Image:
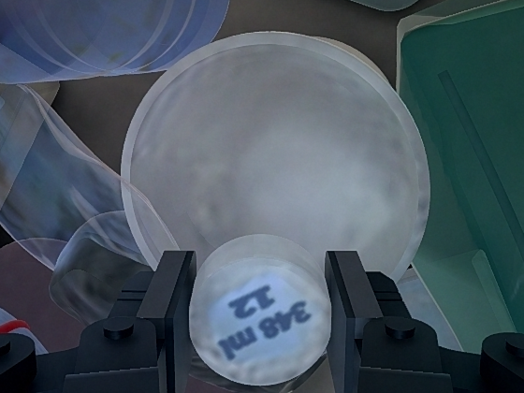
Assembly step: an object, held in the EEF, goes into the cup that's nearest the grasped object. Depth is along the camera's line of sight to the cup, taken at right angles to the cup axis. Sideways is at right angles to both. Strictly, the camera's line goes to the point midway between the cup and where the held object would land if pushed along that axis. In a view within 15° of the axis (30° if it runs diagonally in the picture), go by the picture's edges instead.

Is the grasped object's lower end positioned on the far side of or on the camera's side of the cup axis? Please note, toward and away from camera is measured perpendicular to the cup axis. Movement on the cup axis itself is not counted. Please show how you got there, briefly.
Leading end at [260, 295], cup at [269, 192]
Gap along the axis ≈ 13.5 mm
Pushed straight in, it lands at [270, 272]
Its miss has a component of 70.7 px away from the camera
Scale that way ≈ 3.83 px/mm
Offset = 70.7 / 3.83 = 18.5 mm
Answer: far side
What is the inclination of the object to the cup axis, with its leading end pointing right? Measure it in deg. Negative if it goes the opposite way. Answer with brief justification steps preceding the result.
Leading end at [260, 295]
10 mm back along its center line: [260, 316]
If it were straight, that would be at [251, 315]
The difference has a component of 8.6 px right
At about 4.68 px/mm, that's 8.6 / 4.68 = 1.8 mm
Its rear end leans asin(1.8 / 10) = 10° that way, so its leading end points left
Answer: -10
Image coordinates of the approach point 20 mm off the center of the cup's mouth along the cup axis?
[253, 218]
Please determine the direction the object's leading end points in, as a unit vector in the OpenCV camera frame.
[-0.03, -0.27, 0.96]
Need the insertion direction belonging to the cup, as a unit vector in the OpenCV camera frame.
[0.16, -0.25, 0.95]
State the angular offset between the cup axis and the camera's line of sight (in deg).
19°
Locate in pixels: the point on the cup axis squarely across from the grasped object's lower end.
[258, 209]
